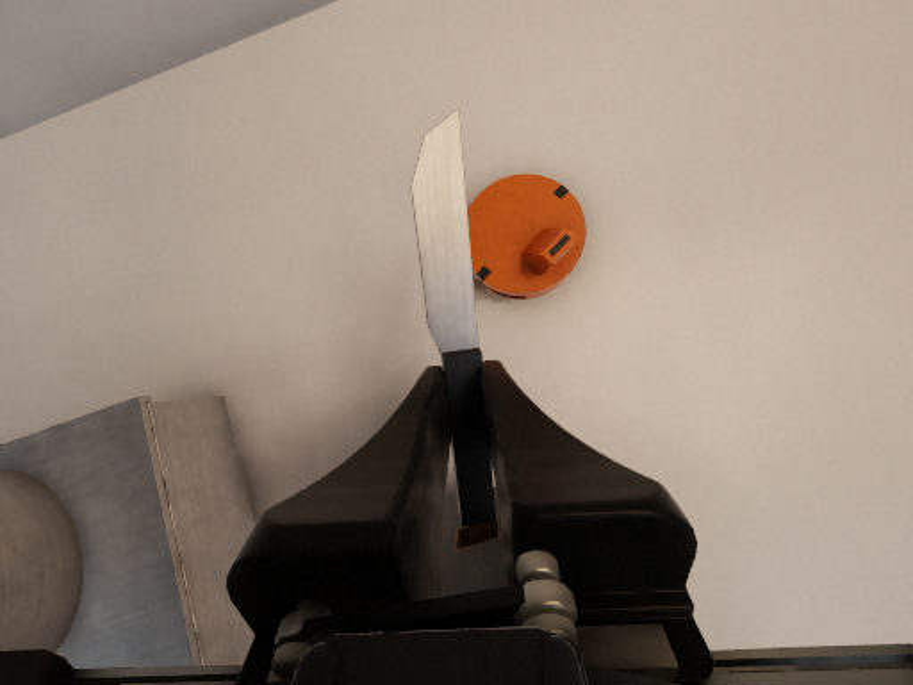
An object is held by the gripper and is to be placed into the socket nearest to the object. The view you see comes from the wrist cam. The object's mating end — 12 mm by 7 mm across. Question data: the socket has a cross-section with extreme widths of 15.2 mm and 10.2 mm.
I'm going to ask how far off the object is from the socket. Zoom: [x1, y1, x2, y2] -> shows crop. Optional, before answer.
[350, 410, 550, 610]
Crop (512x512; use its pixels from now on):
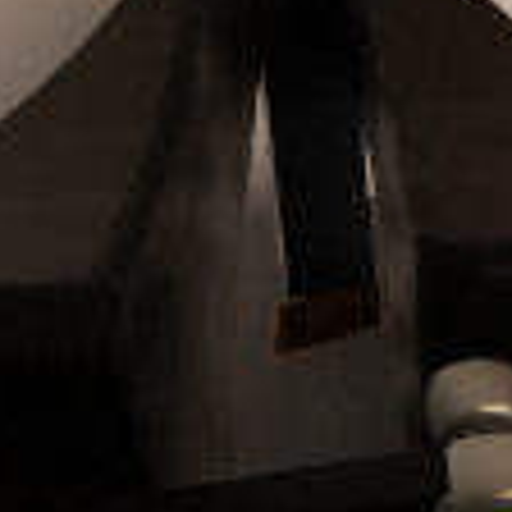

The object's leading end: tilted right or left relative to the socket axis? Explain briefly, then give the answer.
Leading end at (327, 274)
30 mm back along its center line: (308, 82)
If it were straight, that would be at (251, 80)
The difference has a component of 50.9 px right
At about 7.64 px/mm, that's 50.9 / 7.64 = 6.7 mm
Its tail end leans asin(6.7 / 30) = 13° that way, so its leading end points left
Final answer: Left

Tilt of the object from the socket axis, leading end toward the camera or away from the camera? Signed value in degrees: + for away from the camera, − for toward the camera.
+10

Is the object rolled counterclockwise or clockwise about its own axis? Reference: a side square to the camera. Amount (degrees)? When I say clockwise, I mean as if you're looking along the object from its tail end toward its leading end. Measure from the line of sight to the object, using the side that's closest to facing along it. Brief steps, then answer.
Across its leading end, its midline runs from (284, 283) to (369, 265)
Square to the camera, that would run from (284, 278) to (370, 270)
So it's rolled about 8° counterclockwise
Final answer: Counterclockwise, 8 deg

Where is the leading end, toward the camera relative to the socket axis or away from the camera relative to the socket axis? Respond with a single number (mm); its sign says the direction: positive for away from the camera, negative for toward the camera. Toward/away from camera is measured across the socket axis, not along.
-0.9
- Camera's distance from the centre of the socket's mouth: 14.8 cm
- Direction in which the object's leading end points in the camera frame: [0.10, 0.96, 0.27]
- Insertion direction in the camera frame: [0.35, 0.93, 0.14]
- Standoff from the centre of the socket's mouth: 6.2 mm
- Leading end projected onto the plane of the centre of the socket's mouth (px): (342, 313)
